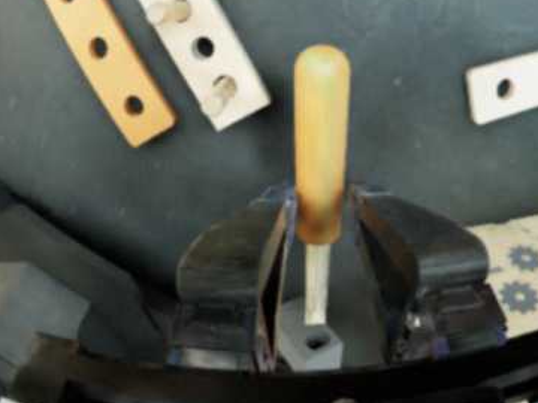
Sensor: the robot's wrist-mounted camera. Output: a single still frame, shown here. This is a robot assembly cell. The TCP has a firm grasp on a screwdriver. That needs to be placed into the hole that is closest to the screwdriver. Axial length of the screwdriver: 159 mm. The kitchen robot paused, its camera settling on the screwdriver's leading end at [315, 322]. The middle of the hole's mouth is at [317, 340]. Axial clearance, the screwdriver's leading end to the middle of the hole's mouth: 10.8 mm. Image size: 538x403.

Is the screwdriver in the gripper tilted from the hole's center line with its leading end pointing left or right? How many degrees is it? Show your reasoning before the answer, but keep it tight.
Leading end at [315, 322]
50 mm back along its center line: [317, 269]
If it were straight, that would be at [315, 263]
The difference has a component of 1.3 px right
At about 1.98 px/mm, that's 1.3 / 1.98 = 0.7 mm
Its tail end leans asin(0.7 / 50) = 1° that way, so its leading end points left
=> left, 1 degree
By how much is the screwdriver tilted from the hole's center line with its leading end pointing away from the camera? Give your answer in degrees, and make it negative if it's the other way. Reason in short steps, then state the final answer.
If it were straight, the screwdriver would be seen about 37° from end-on
It's seen about 33° from end-on
Its tail end leans 37 - 33 = 4° towards the camera, so its leading end points away from the camera
=> 4
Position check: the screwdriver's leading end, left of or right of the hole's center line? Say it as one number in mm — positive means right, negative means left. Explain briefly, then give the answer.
Leading end at [315, 322], hole at [317, 340]
Gap along the axis ≈ 10.8 mm
Pushed straight in, it lands at [315, 332]
Its miss has a component of 2.6 px left
Scale that way ≈ 1.63 px/mm
Offset = 2.6 / 1.63 = 1.6 mm
=> -1.6
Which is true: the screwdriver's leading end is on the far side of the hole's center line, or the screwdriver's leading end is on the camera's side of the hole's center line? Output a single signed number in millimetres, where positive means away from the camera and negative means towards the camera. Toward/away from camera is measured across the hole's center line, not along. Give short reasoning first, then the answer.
Leading end at [315, 322], hole at [317, 340]
Gap along the axis ≈ 10.8 mm
Pushed straight in, it lands at [315, 332]
Its miss has a component of 7.9 px away from the camera
Scale that way ≈ 1.27 px/mm
Offset = 7.9 / 1.27 = 6.2 mm
=> 6.2
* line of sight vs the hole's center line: 34 degrees
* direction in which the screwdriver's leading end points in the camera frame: [0.00, 0.88, 0.48]
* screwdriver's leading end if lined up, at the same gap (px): [317, 330]
